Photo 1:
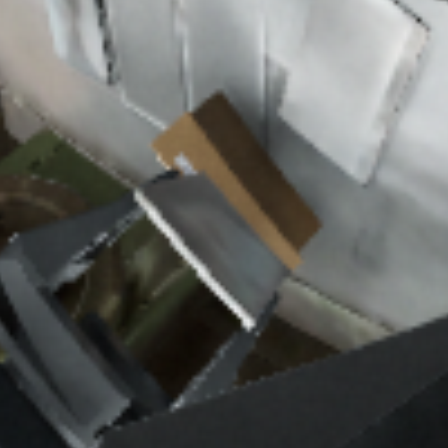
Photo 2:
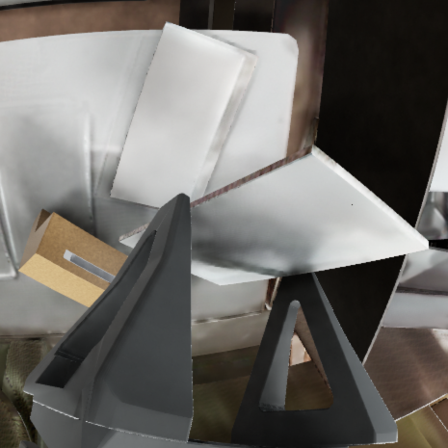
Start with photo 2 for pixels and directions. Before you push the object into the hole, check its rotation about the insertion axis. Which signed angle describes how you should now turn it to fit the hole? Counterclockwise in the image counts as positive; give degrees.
-3°
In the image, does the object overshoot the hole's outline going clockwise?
No.
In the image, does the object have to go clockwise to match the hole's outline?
Yes.
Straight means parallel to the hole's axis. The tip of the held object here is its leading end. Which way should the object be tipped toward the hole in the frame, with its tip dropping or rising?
dropping
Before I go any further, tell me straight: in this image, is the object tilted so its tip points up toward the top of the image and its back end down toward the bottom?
Yes
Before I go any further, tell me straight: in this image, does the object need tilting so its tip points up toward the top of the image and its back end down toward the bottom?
No
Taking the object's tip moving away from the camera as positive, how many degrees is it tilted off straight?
15°
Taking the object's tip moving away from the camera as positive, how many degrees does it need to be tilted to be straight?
-15°
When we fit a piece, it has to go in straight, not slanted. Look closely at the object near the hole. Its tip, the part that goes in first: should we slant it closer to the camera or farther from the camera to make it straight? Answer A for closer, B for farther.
A
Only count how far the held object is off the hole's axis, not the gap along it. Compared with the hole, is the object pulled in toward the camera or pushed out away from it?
Pushed out
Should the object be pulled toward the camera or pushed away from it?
pulled
